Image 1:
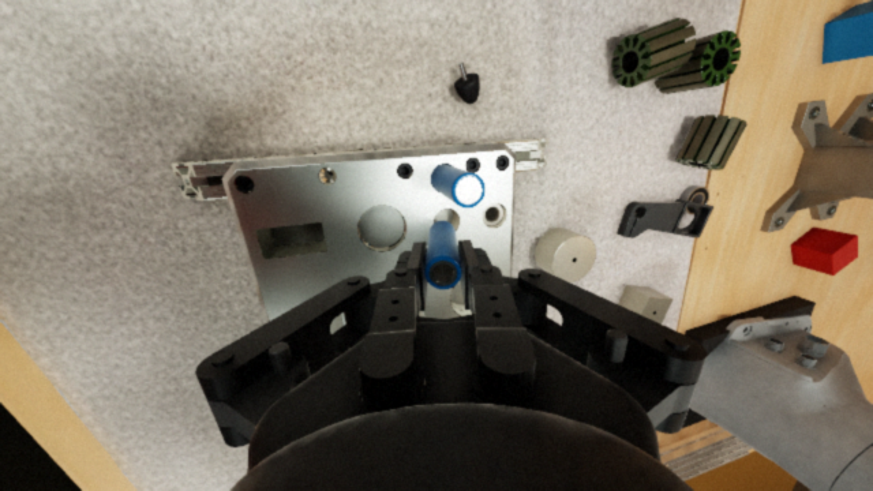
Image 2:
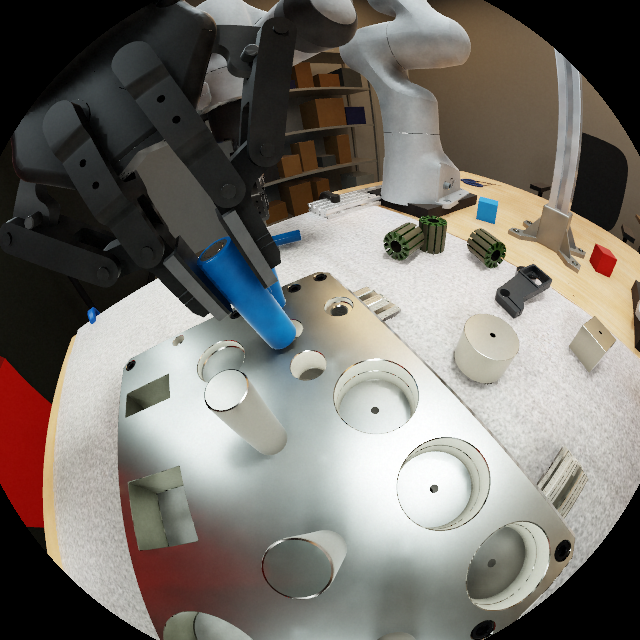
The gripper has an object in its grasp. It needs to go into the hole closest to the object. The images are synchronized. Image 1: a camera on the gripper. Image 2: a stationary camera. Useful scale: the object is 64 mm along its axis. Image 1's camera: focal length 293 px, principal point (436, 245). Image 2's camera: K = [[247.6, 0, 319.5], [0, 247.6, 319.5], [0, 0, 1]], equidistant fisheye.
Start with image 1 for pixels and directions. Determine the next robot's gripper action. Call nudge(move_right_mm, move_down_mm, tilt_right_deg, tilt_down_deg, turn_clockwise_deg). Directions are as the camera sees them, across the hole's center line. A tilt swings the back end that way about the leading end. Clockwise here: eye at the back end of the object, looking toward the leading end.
nudge(4.2, -6.5, 14, -1, 0)
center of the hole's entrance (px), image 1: (446, 222)
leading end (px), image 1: (442, 232)
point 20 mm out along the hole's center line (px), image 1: (455, 230)
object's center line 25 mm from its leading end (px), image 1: (442, 245)
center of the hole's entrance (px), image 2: (287, 330)
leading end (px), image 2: (282, 336)
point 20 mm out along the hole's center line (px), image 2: (278, 304)
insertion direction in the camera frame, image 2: [0.15, 0.72, 0.68]
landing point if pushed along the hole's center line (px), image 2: (283, 340)
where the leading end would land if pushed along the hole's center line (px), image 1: (441, 231)
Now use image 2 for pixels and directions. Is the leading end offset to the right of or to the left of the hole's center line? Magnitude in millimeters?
3.8 mm left
